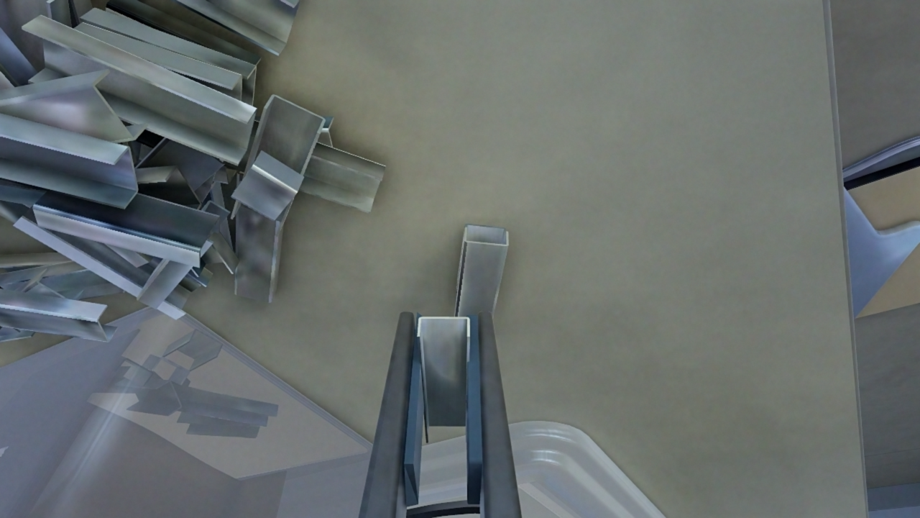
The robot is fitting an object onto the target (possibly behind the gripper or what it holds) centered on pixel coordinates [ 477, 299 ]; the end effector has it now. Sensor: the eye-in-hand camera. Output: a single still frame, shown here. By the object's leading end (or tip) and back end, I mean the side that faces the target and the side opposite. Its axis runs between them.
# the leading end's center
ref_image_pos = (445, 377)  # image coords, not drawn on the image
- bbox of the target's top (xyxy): [451, 241, 509, 345]
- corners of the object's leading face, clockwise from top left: (418, 316), (469, 316), (467, 424), (427, 424)
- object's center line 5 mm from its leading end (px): (445, 392)
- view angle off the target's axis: 50°
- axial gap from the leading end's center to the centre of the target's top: 27.7 mm
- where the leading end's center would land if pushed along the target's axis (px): (452, 300)
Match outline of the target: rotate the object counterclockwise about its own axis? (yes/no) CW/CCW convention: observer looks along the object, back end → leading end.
no
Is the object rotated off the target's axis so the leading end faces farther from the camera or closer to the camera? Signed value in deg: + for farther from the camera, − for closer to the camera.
4
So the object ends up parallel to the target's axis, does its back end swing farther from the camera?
yes
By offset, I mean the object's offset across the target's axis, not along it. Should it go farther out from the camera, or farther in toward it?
Farther in toward the camera, 1.6 mm.
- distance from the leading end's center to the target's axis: 7.9 mm
